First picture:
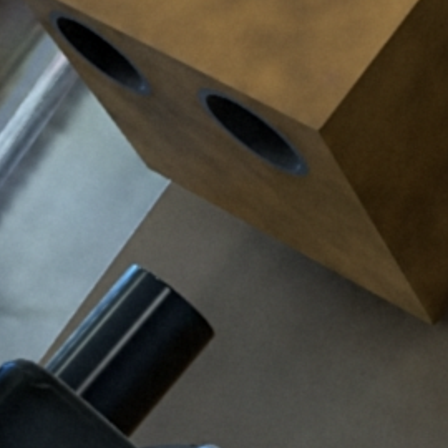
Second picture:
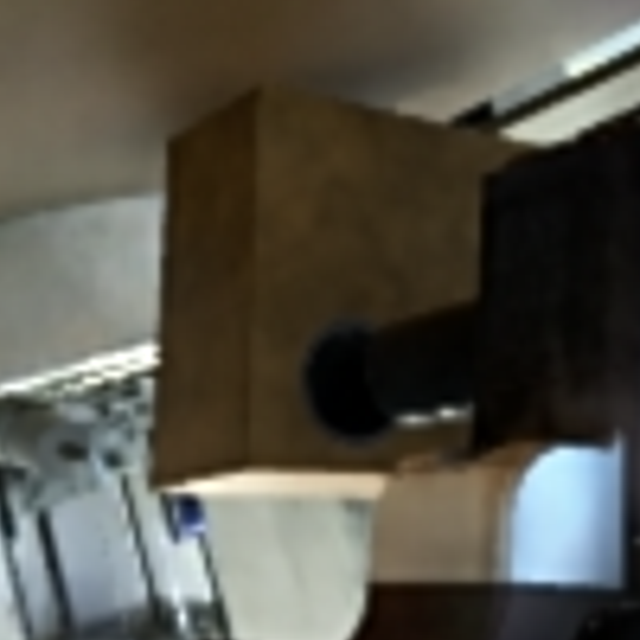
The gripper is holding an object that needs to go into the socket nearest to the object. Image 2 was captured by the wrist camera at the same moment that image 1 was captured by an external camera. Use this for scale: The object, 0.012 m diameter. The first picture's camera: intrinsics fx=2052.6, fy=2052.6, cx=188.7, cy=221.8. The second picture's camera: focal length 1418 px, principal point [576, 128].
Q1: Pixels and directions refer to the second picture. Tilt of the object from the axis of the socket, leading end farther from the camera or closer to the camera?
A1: closer
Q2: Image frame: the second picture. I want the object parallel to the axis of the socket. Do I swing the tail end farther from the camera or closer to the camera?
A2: closer
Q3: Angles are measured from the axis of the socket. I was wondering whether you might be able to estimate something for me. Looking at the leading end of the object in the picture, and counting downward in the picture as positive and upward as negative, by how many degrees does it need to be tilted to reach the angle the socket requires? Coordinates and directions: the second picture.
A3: +2°
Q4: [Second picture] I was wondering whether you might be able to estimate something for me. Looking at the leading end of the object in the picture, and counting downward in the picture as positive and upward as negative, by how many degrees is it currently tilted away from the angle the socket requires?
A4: -2°
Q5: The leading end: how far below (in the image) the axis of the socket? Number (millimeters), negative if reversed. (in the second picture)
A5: 0.3
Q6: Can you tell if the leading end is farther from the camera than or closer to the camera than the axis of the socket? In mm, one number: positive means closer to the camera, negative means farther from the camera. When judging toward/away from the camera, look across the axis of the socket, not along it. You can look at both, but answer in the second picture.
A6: 7.6
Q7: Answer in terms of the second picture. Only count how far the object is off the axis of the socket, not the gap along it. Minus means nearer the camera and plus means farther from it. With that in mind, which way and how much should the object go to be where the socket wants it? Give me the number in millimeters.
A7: +7.6 mm
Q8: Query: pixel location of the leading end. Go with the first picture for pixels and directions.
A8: [174, 299]
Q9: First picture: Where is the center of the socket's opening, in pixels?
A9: [252, 132]
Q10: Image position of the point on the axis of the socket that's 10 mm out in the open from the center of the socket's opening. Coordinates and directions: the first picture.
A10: [200, 200]
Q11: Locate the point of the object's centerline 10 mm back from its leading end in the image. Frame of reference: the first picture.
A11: [115, 368]
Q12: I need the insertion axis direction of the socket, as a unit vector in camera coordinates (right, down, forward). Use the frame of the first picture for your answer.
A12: [0.60, -0.78, 0.20]
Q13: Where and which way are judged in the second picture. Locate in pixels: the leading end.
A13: [409, 370]
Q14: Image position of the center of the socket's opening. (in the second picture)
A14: [357, 381]
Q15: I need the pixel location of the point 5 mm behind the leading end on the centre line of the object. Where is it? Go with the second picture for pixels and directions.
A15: [438, 364]
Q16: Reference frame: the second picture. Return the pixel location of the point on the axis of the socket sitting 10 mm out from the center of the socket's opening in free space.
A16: [403, 369]
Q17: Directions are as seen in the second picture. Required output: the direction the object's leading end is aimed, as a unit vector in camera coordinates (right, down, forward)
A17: [-0.69, 0.25, 0.68]
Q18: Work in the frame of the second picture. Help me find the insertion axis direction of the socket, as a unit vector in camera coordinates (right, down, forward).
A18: [-0.65, 0.27, 0.71]
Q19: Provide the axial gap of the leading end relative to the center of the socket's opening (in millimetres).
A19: 22.0
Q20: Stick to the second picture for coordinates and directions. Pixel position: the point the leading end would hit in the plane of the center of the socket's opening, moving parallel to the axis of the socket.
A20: [305, 399]
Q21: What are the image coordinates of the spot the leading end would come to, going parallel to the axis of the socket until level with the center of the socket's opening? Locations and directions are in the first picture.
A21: [292, 145]
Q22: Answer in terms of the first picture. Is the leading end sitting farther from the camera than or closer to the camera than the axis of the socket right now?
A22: closer
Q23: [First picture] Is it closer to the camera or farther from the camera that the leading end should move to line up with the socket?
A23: farther
